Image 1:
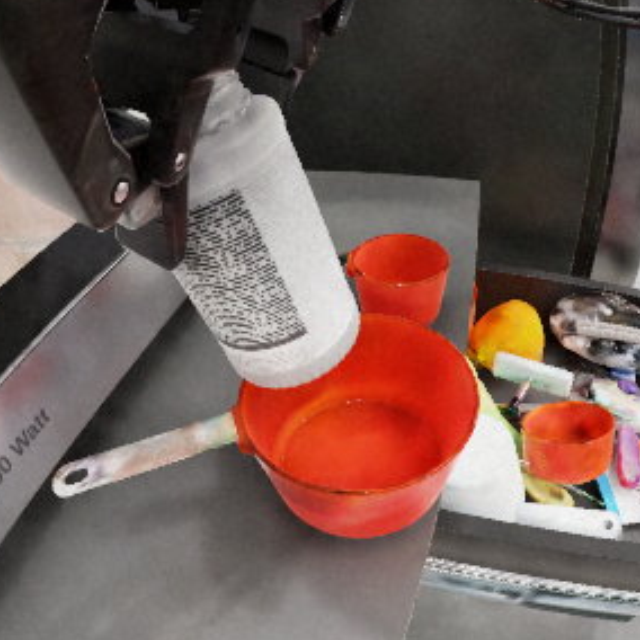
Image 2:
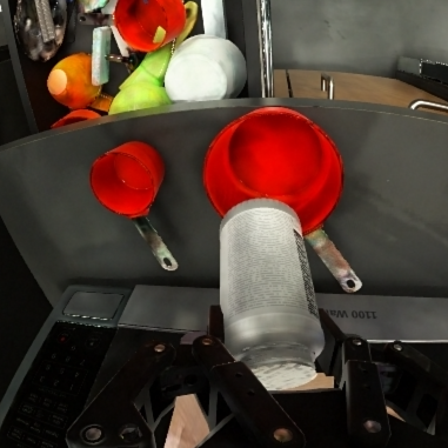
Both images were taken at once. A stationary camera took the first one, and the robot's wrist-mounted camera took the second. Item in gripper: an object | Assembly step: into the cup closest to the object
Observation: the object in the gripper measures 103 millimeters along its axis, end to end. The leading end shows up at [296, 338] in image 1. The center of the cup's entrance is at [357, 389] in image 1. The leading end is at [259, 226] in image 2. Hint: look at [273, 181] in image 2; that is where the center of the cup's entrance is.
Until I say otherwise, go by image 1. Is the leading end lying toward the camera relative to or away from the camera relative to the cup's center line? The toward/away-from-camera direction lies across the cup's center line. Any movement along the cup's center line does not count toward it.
Away
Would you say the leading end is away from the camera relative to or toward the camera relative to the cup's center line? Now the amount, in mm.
Away, 18 mm
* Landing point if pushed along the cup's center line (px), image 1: [300, 363]
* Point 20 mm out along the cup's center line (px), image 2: [272, 196]
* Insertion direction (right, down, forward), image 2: [0.13, -0.69, 0.71]
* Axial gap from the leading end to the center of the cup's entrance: 13 mm
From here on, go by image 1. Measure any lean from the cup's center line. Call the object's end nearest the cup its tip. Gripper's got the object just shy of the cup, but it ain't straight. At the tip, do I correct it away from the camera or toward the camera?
Toward
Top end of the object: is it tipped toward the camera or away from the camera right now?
toward
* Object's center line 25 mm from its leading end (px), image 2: [262, 255]
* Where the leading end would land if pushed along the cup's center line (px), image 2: [261, 215]
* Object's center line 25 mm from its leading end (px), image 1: [272, 292]
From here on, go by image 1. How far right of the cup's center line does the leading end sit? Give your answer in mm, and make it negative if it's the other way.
-21
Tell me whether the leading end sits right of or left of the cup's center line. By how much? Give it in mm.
Left, 21 mm
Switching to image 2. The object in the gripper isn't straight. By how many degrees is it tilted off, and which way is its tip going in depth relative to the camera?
10°, tip toward the camera
